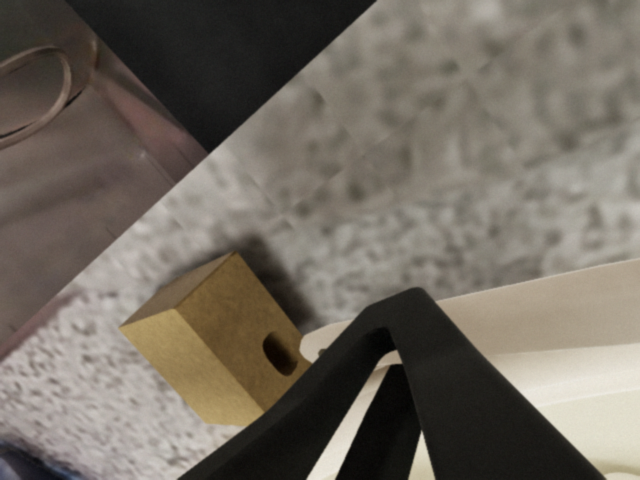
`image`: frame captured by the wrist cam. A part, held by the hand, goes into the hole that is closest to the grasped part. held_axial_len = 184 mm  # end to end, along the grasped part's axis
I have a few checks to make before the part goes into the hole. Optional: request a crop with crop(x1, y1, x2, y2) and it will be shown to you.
crop(190, 270, 350, 430)
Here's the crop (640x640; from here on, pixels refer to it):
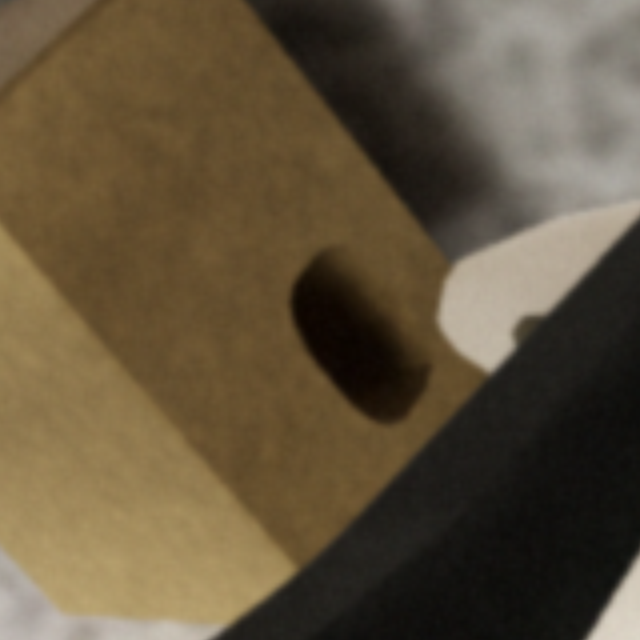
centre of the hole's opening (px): (363,334)
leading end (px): (460,324)
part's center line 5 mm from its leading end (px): (511,317)
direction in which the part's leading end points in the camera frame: [-0.70, 0.28, 0.66]
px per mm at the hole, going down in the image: 13.4
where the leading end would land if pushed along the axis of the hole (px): (312,344)
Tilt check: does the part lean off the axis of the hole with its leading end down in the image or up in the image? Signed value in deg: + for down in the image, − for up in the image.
1
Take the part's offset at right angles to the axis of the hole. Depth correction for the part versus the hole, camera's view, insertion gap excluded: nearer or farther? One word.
farther
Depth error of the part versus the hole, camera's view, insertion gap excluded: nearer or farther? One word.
nearer
